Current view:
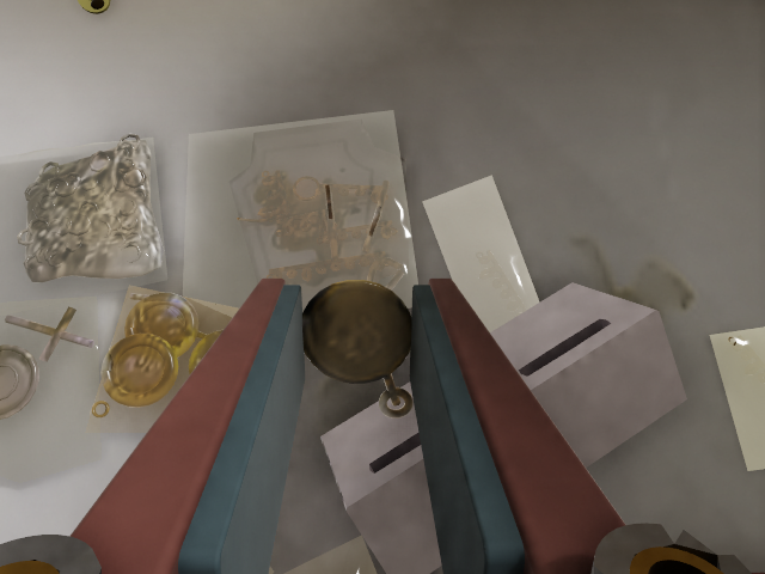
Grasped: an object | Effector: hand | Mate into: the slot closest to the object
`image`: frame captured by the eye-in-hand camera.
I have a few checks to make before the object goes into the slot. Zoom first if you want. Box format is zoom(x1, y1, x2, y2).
zoom(290, 200, 610, 520)
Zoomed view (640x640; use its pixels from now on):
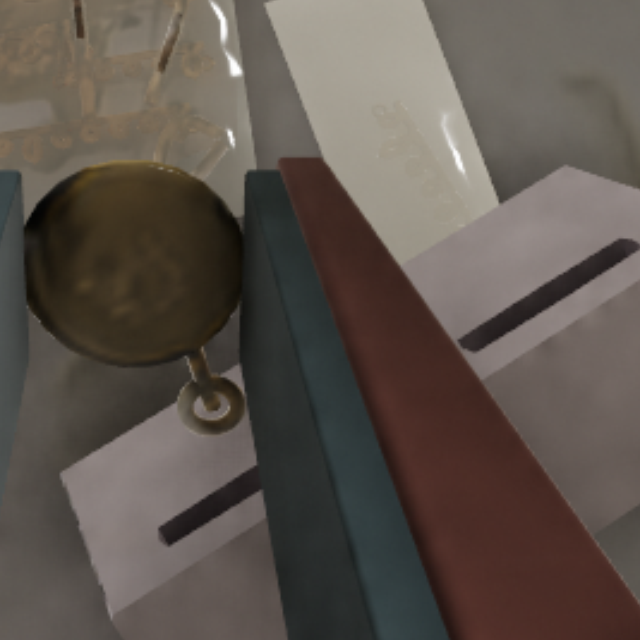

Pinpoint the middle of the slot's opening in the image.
(255, 479)

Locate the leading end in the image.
(225, 431)

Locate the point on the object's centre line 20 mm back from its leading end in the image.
(137, 274)

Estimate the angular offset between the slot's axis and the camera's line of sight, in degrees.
56

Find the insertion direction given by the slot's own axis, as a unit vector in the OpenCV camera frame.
[0.43, 0.84, 0.32]

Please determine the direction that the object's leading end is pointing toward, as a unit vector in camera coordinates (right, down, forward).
[0.42, 0.82, 0.38]

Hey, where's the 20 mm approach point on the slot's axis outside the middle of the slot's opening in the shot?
(171, 327)

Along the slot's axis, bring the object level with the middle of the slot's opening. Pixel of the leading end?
(260, 495)

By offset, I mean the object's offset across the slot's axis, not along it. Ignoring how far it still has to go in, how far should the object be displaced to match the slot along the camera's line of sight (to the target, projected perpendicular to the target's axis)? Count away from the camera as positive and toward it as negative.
+3 mm

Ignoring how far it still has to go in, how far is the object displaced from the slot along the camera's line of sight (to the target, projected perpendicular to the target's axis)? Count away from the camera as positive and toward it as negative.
-3 mm

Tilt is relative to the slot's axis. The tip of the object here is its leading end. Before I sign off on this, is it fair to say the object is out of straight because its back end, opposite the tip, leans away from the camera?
No

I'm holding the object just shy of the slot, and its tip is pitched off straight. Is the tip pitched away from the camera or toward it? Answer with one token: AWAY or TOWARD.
AWAY

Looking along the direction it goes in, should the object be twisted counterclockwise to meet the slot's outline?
Yes.
